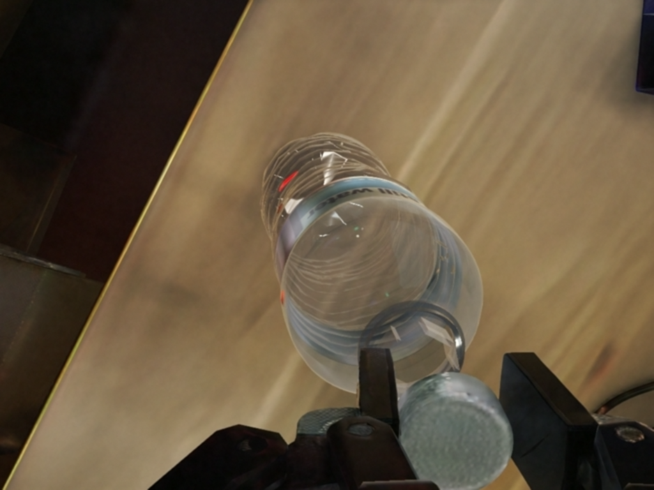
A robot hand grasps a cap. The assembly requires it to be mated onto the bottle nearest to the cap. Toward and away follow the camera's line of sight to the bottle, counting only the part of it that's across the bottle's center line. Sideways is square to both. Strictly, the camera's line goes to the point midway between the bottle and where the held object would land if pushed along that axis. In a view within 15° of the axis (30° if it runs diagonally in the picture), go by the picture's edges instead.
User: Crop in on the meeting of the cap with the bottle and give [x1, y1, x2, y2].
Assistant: [310, 230, 570, 490]
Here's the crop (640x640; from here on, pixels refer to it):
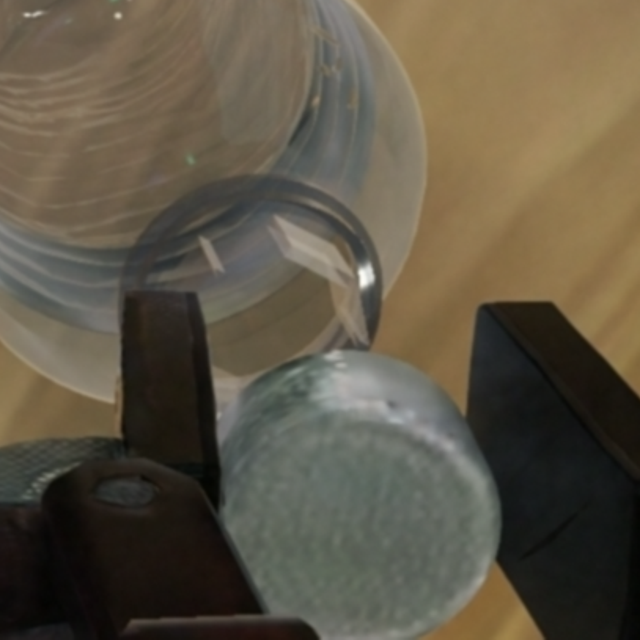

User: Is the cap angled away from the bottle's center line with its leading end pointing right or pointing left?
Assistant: right

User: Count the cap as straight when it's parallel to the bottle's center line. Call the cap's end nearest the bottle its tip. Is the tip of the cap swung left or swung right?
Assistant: It's swung right.

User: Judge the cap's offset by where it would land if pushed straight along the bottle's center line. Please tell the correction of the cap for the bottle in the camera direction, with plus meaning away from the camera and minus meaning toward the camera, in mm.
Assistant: -3 mm

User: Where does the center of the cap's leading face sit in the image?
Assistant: (338, 472)

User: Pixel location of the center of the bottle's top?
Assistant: (272, 339)

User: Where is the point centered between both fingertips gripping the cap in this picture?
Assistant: (331, 387)

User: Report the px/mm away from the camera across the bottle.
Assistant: 8.3

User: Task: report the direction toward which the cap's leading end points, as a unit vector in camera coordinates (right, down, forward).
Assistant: [-0.03, -0.35, 0.94]

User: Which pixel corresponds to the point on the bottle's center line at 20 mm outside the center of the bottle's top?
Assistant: (325, 442)

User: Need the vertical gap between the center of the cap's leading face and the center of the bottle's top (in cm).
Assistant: 2.1

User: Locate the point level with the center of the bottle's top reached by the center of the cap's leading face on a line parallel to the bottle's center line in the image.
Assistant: (281, 362)

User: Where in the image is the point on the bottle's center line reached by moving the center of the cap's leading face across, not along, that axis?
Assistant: (328, 447)
